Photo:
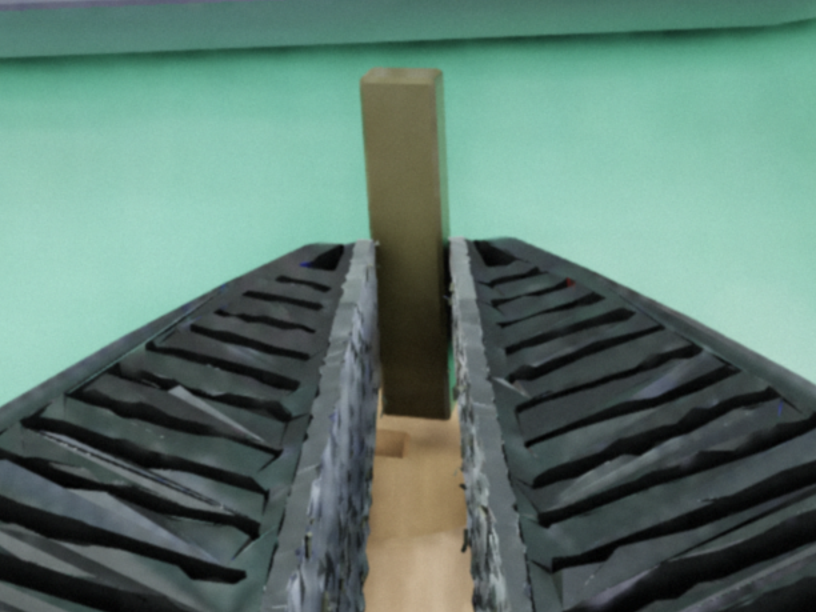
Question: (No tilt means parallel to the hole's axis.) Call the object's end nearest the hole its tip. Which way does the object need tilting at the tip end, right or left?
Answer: Left

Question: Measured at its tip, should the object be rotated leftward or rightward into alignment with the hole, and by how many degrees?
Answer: Leftward, 9°

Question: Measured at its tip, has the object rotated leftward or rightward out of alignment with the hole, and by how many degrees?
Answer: Rightward, 9°

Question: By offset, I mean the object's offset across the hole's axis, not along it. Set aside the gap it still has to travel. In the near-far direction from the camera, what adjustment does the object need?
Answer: Move it nearer the camera.

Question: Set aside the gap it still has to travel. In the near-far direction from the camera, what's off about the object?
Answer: It's too far from the camera.

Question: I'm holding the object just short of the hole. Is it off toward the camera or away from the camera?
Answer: It's off away from the camera.

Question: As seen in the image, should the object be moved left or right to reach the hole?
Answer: Left

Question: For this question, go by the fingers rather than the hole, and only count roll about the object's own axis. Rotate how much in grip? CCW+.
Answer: +14°

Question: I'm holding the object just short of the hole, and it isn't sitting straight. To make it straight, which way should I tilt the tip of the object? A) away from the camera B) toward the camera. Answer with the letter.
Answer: B

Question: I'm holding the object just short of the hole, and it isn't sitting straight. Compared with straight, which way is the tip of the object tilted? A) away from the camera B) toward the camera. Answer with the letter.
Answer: A

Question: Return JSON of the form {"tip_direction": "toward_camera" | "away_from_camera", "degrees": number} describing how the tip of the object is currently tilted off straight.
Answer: {"tip_direction": "away_from_camera", "degrees": 2}

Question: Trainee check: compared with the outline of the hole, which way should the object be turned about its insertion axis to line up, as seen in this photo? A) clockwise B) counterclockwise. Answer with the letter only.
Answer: B

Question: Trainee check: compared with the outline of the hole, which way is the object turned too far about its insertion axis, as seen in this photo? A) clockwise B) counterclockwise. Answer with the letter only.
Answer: A

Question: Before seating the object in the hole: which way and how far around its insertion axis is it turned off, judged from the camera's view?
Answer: clockwise 11°
